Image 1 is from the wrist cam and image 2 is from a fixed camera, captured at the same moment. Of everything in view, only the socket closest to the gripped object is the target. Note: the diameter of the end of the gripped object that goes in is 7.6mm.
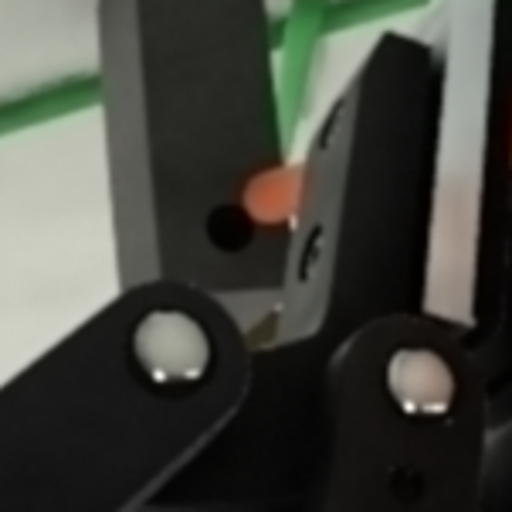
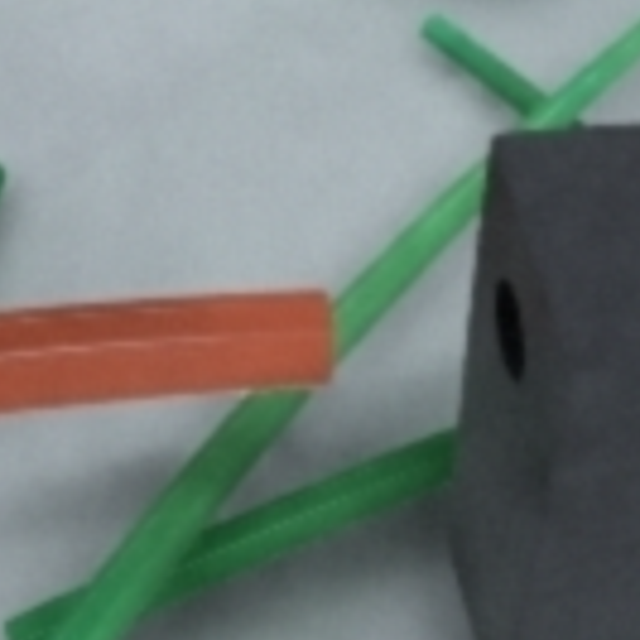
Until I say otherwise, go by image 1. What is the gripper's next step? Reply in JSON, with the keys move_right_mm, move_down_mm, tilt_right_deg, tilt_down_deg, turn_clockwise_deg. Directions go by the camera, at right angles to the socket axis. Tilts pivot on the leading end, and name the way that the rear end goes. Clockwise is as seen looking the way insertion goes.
{"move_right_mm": -2.8, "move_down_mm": 1.5, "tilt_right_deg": -2, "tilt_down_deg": -12, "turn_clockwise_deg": 0}
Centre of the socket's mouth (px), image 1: (229, 228)
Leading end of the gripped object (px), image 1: (267, 198)
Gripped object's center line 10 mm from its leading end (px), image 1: (284, 193)
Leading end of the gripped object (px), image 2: (323, 337)
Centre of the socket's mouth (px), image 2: (509, 330)
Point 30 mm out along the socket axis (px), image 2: (127, 402)
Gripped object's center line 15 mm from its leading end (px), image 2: (132, 351)
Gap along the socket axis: 14 mm
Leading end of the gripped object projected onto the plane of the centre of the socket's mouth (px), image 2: (498, 308)
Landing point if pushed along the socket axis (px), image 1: (246, 221)
